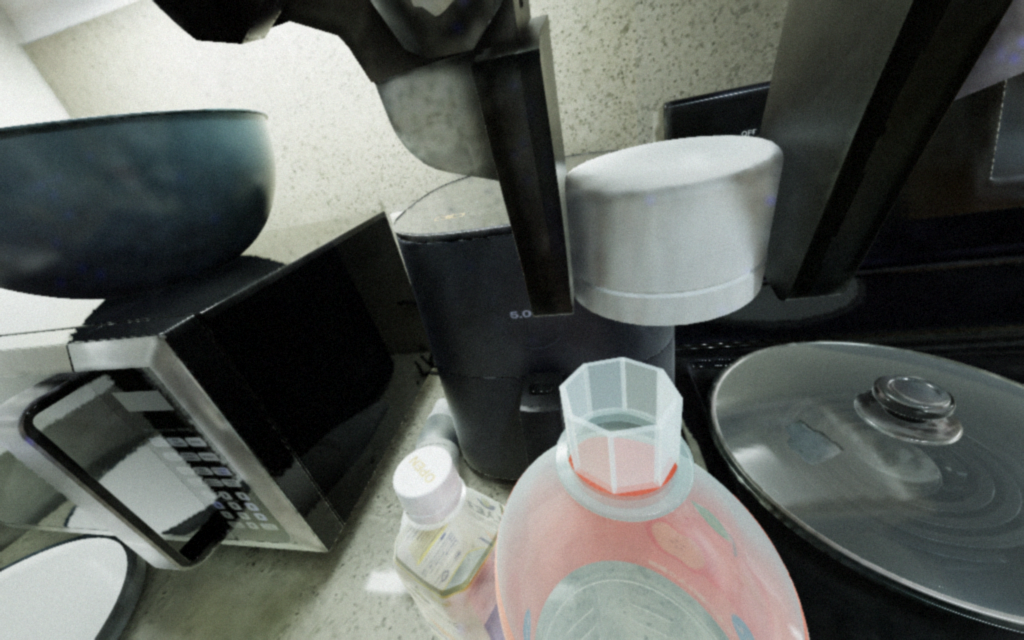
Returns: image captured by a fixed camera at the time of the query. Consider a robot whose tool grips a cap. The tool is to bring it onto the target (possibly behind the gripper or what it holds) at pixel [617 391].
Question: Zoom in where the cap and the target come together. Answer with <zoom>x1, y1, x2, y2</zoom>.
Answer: <zoom>440, 80, 910, 550</zoom>
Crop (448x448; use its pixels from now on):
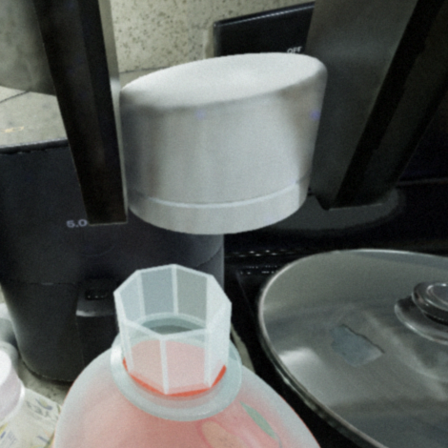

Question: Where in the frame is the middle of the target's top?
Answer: (168,297)

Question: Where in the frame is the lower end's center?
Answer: (208,188)

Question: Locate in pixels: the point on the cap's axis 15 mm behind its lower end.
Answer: (208,109)

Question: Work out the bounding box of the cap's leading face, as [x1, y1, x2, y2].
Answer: [125, 154, 306, 236]

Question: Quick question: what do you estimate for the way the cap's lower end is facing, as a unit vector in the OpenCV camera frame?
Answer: [0.22, 0.82, 0.53]

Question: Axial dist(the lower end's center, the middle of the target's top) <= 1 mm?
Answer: No

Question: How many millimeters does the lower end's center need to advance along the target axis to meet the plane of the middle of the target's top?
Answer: 25.9 mm

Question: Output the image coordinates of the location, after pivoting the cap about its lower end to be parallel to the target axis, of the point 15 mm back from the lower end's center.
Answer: (209,107)

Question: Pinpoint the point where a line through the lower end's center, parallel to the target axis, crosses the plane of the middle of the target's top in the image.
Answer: (206,293)

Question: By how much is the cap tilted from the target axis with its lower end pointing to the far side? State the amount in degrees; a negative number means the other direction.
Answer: 4

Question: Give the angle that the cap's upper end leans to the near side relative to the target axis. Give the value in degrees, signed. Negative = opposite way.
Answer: 4

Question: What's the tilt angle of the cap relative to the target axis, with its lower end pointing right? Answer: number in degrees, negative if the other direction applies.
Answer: 1

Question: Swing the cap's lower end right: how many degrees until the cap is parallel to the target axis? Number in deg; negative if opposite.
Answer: -1

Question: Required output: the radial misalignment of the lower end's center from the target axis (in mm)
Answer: 8.4
